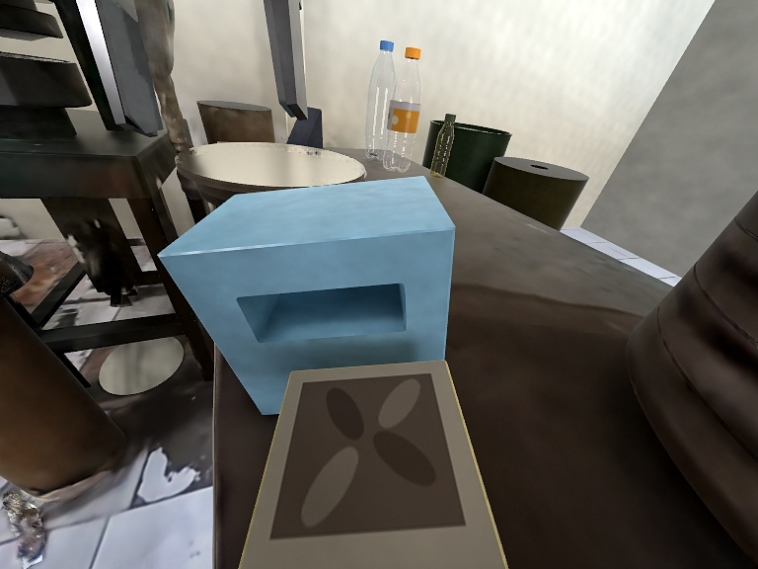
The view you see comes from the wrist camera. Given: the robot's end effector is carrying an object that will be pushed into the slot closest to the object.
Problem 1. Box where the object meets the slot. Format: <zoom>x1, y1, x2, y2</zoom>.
<zoom>80, 129, 520, 569</zoom>
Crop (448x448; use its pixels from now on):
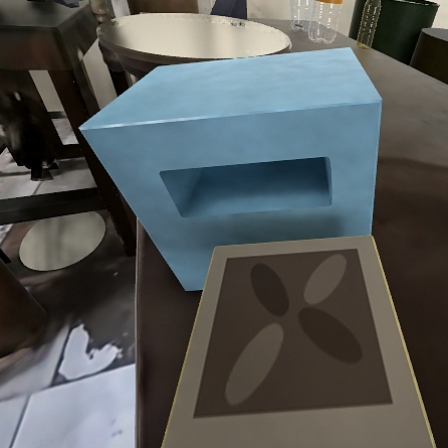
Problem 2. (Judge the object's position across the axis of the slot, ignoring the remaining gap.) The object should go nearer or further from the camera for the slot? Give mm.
Nearer, 20.6 mm.
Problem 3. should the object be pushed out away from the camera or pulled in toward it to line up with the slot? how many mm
pulled in toward the camera, 20.6 mm
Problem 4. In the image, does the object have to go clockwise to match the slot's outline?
No.
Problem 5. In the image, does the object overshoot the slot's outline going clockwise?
Yes.
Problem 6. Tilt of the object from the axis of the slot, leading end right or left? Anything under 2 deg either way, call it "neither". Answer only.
neither
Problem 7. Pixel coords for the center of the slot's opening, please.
[250, 189]
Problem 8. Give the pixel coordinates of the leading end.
[295, 256]
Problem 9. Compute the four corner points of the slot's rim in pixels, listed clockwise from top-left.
[157, 171], [330, 156], [332, 205], [181, 217]
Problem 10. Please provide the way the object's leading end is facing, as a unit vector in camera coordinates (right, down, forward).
[-0.04, -0.59, 0.81]
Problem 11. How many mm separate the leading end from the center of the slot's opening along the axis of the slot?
13.0 mm
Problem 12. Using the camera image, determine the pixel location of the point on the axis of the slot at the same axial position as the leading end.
[245, 216]
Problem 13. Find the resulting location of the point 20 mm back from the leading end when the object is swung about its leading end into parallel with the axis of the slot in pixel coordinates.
[295, 311]
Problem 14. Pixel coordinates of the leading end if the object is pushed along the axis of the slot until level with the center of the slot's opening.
[295, 229]
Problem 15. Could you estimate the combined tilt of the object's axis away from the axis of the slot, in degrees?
0.9
